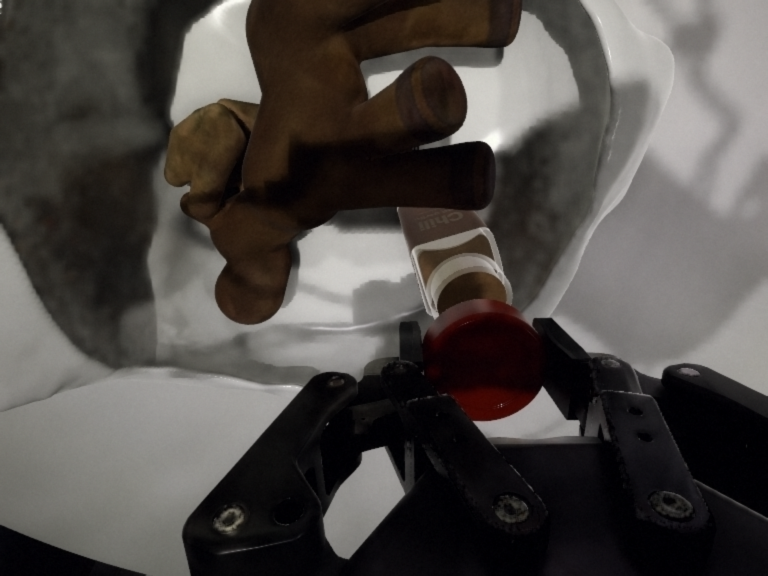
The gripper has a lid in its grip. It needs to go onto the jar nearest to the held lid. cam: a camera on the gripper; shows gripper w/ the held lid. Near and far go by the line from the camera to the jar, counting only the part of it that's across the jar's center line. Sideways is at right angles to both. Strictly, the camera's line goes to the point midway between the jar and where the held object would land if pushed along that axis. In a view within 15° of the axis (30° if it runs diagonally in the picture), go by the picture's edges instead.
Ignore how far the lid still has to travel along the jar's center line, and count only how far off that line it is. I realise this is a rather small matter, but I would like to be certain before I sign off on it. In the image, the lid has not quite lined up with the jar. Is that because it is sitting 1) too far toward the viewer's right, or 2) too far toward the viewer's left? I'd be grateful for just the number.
2
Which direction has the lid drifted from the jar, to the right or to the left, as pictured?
It has drifted to the left.
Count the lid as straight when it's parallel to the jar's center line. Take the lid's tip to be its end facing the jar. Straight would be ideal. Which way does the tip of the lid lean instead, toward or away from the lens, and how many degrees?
Away from the lens, 12°
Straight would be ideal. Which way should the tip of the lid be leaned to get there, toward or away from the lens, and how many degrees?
Toward the lens, 12°
